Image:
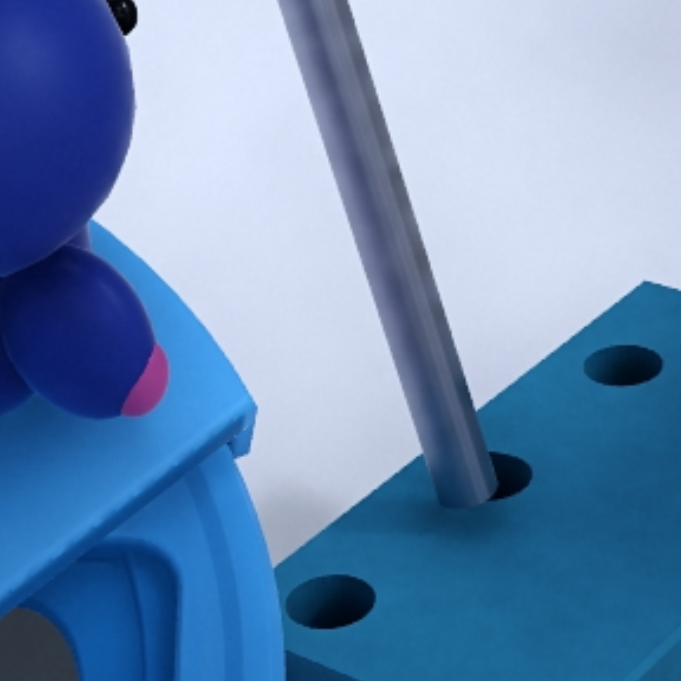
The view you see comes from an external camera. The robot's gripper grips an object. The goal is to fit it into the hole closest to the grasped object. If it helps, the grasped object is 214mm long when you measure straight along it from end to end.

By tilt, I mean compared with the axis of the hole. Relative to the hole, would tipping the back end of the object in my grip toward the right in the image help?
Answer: Yes
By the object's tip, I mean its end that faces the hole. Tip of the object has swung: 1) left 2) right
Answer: 2
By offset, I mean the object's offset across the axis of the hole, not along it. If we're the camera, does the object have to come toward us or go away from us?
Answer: away from us
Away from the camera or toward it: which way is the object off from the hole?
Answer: toward
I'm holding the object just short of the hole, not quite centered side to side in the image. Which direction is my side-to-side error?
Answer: Leftward.
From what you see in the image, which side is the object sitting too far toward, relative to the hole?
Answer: The left
